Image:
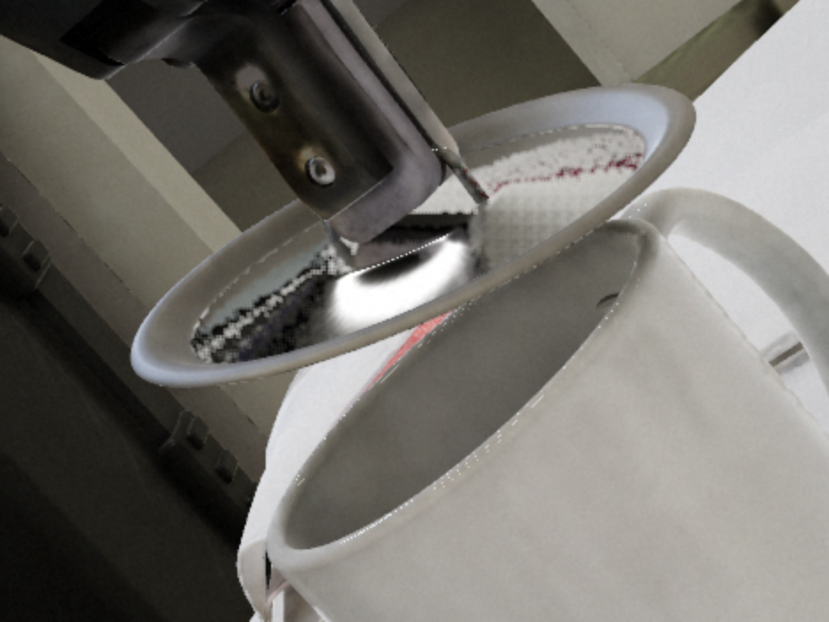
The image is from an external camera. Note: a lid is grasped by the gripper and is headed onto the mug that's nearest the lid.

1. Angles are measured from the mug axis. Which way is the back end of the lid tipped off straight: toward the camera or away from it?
The back end is tipped toward the camera.

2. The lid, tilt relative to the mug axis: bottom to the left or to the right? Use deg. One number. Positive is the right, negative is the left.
-15

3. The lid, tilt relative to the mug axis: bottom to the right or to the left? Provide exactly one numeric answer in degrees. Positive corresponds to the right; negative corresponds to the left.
-15

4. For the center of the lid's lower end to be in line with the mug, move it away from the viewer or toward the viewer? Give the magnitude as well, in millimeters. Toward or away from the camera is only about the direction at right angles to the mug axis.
toward, 8 mm

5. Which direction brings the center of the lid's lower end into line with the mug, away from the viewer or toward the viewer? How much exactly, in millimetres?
toward, 8 mm
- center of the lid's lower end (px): (417, 242)
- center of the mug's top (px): (453, 382)
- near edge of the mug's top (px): (497, 438)
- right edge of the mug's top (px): (645, 213)
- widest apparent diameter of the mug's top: 506 px
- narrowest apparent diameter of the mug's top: 128 px
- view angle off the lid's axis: 74°
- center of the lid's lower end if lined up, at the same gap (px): (374, 293)
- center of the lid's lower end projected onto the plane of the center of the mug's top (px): (493, 330)
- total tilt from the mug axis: 16°
